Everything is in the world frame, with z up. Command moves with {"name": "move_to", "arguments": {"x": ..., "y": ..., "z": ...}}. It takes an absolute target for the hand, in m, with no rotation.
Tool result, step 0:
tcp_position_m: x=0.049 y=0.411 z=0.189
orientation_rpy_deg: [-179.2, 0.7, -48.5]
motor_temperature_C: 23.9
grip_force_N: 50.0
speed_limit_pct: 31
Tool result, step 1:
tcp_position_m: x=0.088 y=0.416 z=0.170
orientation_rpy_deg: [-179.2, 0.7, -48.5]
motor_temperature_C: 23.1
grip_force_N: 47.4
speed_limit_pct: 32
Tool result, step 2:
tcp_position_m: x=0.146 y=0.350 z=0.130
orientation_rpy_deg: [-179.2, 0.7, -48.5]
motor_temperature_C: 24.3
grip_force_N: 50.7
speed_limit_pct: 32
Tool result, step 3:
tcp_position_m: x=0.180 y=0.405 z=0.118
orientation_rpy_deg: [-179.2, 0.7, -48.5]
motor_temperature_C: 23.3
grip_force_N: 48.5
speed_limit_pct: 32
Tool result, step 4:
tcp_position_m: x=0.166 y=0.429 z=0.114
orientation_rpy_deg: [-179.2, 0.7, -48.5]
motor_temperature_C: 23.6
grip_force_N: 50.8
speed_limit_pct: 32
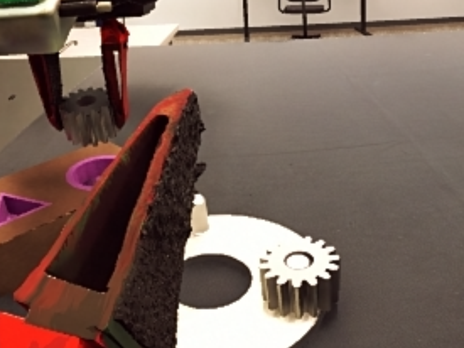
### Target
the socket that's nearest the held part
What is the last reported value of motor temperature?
23.6 C

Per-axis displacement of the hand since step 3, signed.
x=-0.014 y=0.024 z=-0.004
